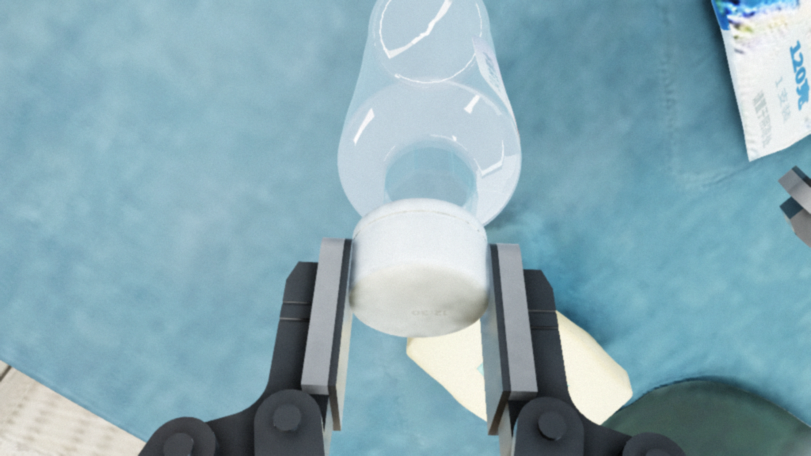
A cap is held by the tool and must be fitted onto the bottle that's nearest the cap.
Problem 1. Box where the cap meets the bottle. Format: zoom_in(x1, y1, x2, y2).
zoom_in(290, 90, 560, 360)
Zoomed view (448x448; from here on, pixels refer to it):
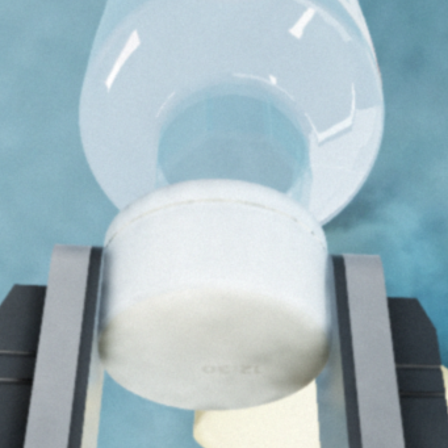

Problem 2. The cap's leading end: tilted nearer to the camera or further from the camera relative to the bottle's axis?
nearer

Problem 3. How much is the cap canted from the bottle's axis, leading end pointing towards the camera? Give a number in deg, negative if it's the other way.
21

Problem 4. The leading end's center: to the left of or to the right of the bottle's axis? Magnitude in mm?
left, 2.6 mm

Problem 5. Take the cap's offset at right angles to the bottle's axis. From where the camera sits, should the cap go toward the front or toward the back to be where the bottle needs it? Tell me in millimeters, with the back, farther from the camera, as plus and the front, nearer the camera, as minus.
+3.4 mm
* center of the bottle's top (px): (231, 201)
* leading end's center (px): (215, 249)
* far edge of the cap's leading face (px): (216, 312)
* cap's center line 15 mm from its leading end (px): (214, 339)
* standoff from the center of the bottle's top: 19.8 mm
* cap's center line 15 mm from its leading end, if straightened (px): (214, 310)
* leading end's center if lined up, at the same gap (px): (233, 269)
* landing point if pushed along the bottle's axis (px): (215, 182)
